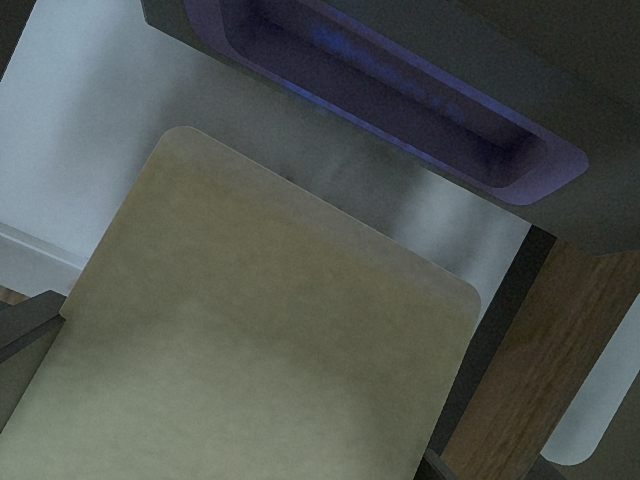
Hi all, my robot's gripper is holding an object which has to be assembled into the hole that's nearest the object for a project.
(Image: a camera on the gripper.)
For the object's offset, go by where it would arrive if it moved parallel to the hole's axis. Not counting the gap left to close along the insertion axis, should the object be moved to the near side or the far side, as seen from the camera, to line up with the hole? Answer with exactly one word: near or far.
near
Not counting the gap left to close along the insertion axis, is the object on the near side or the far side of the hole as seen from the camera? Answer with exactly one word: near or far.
far
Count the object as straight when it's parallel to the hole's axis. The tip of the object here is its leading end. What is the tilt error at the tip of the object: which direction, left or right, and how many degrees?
Right, 4°
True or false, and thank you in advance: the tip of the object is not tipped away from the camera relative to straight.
True
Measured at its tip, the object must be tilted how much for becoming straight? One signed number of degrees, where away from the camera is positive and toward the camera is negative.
+7°
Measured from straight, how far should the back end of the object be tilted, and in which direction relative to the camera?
7°, toward the camera
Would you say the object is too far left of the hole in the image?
No
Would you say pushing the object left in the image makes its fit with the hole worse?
No
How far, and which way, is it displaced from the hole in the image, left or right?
1.9 mm right
